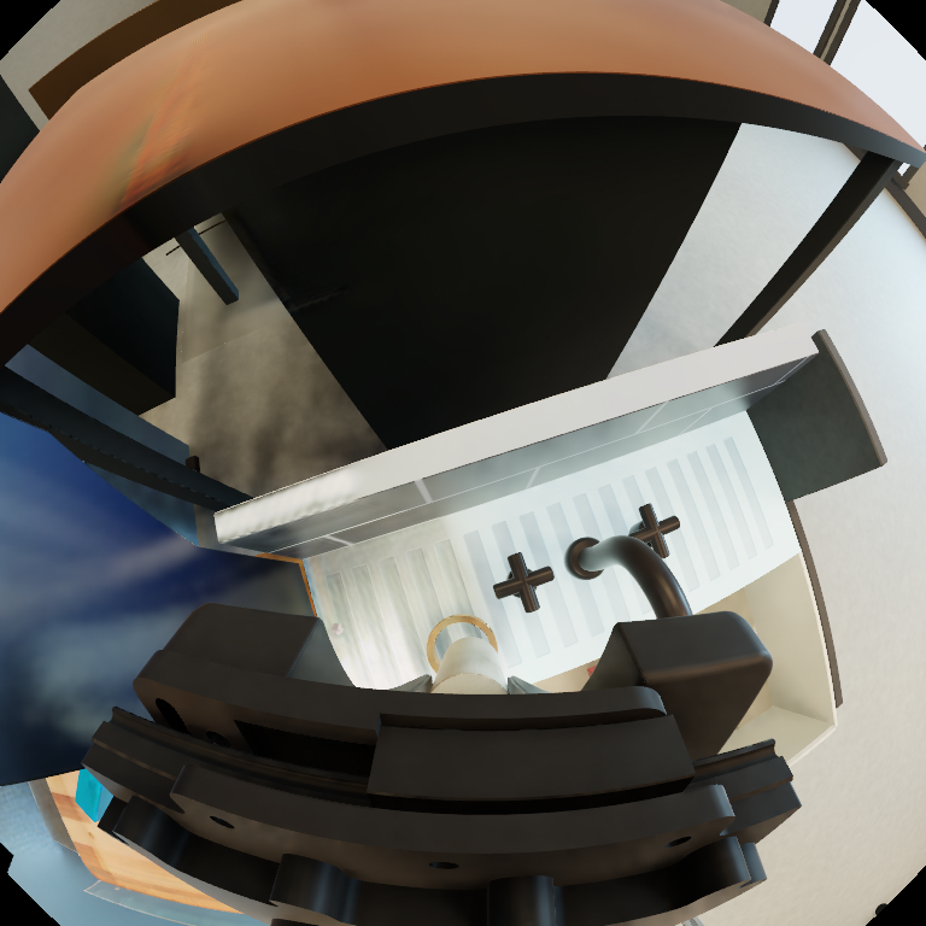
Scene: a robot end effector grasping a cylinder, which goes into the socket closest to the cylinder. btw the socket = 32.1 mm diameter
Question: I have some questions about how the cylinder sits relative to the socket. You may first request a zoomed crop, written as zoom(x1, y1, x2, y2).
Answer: zoom(410, 600, 540, 730)
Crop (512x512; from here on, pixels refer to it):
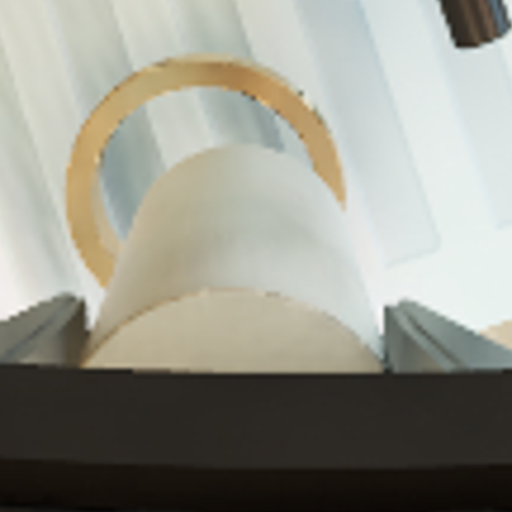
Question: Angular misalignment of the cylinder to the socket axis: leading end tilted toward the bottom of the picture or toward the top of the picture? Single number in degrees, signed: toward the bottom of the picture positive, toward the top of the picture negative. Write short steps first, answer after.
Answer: Leading end at x=239, y=249
50 mm back along its center line: x=236, y=341
If it were straight, that would be at x=234, y=336
The difference has a component of 5.3 px toward the bottom of the picture
At about 8.95 px/mm, that's 5.3 / 8.95 = 0.6 mm
Its rear end leans asin(0.6 / 50) = 1° that way, so its leading end points toward the top of the picture
Answer: -1
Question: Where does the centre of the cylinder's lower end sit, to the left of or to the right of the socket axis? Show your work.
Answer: Leading end at x=239, y=249, socket at x=204, y=197
Gap along the axis ≈ 16.4 mm
Pushed straight in, it lands at x=240, y=228
Its miss has a component of 35.9 px right
Scale that way ≈ 6.98 px/mm
Offset = 35.9 / 6.98 = 5.1 mm
Answer: Right
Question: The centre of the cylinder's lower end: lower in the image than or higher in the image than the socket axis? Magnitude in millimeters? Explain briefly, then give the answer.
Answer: Leading end at x=239, y=249, socket at x=204, y=197
Gap along the axis ≈ 16.4 mm
Pushed straight in, it lands at x=240, y=228
Its miss has a component of 30.4 px toward the bottom of the picture
Scale that way ≈ 6.71 px/mm
Offset = 30.4 / 6.71 = 4.5 mm
Answer: Lower, 4.5 mm
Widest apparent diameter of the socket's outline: 226 px
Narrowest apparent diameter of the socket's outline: 217 px
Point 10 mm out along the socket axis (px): x=202, y=208
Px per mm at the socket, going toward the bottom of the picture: 6.7
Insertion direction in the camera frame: [0.03, 0.28, 0.96]
